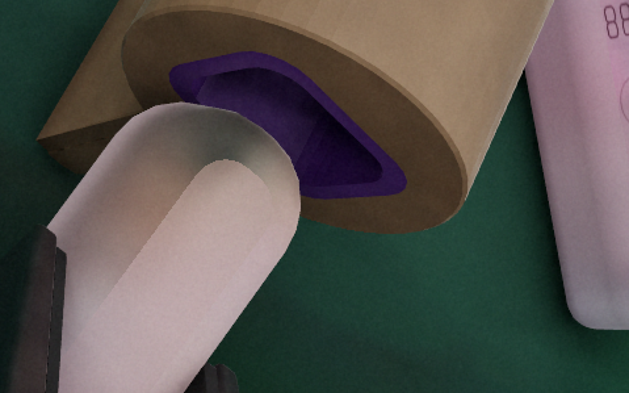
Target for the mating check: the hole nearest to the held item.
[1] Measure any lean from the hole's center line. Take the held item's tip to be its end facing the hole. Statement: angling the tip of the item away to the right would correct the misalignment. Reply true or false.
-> false

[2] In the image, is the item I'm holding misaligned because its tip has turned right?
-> Yes

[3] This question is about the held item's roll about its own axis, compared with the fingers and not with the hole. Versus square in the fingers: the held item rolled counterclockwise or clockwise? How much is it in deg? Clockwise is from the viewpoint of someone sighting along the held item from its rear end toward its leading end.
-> clockwise, 2°

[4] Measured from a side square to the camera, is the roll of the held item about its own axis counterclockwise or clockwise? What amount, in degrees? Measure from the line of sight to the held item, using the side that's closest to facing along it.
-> clockwise, 23°

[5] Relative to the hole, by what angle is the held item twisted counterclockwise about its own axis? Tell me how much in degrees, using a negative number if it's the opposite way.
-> 6

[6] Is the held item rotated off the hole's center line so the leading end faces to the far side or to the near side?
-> near side

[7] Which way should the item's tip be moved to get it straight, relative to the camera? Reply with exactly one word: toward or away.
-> away

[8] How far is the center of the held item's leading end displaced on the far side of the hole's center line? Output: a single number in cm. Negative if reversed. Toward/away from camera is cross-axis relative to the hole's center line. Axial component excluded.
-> -0.06

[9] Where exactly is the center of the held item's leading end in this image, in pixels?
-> (247, 127)

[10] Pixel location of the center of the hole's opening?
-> (285, 130)

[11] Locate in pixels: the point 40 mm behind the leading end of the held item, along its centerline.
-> (101, 325)

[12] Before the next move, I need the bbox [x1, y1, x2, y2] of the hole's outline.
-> [191, 67, 382, 186]

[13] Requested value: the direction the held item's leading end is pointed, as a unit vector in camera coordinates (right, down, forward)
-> [0.59, -0.80, 0.11]

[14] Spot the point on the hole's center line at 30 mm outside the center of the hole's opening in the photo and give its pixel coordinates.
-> (206, 284)

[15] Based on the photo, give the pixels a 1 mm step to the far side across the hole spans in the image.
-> 2.8

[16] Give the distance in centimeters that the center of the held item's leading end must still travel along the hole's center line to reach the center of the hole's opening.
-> 0.30 cm

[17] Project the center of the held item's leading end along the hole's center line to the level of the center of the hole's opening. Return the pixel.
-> (254, 112)
